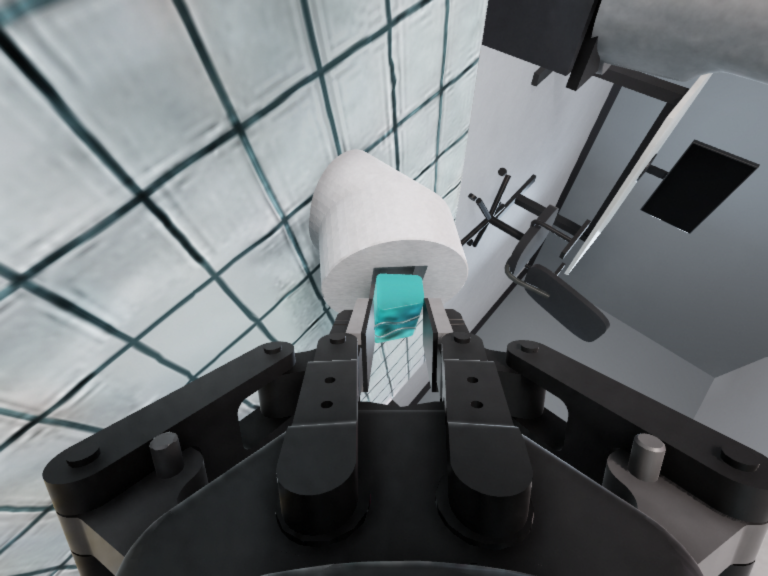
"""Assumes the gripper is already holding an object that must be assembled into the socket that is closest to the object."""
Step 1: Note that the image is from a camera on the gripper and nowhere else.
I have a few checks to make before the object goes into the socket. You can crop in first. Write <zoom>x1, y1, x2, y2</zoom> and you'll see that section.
<zoom>340, 240, 450, 350</zoom>
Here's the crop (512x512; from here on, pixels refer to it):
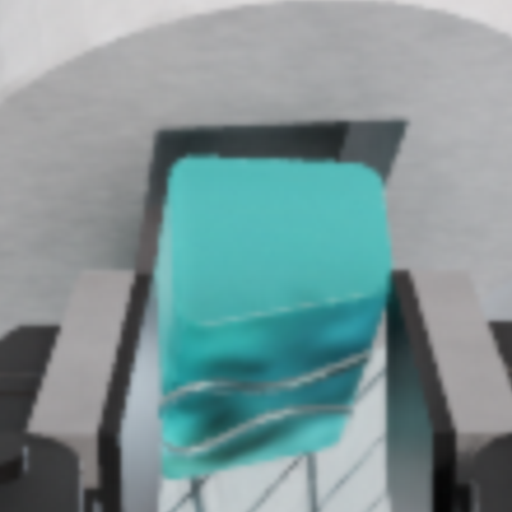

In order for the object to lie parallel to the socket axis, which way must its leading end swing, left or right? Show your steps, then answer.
Leading end at (256, 245)
20 mm back along its center line: (267, 420)
If it were straight, that would be at (288, 424)
The difference has a component of 19.6 px left
At about 10.76 px/mm, that's 19.6 / 10.76 = 1.8 mm
Its rear end leans asin(1.8 / 20) = 5° that way, so its leading end points right
Answer: Left

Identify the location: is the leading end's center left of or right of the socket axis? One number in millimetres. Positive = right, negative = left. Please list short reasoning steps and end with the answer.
Leading end at (256, 245), socket at (260, 220)
Gap along the axis ≈ 1.8 mm
Pushed straight in, it lands at (253, 230)
Its miss has a component of 8.1 px left
Scale that way ≈ 10.04 px/mm
Offset = 8.1 / 10.04 = 0.8 mm
Answer: -0.8

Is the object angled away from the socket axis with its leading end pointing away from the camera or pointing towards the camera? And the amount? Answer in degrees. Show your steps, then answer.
If it were straight, the object would be seen about 58° from end-on
It's seen about 54° from end-on
Its rear end leans 58 - 54 = 4° towards the camera, so its leading end points away from the camera
Answer: Away, 4 degrees

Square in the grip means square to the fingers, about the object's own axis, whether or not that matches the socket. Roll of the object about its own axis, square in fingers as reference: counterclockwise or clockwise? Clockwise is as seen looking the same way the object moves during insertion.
Clockwise

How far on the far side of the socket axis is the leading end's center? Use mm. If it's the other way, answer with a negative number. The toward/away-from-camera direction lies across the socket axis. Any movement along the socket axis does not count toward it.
1.6

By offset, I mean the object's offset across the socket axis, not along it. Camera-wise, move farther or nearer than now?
Nearer

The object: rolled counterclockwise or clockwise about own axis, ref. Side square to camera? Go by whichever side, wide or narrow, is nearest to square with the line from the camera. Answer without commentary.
Clockwise
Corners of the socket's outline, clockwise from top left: (156, 128), (409, 118), (347, 296), (128, 309)
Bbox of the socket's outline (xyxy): [128, 118, 409, 309]
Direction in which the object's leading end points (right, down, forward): [-0.04, -0.80, 0.60]
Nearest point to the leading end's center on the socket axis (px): (262, 235)
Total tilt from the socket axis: 7 degrees
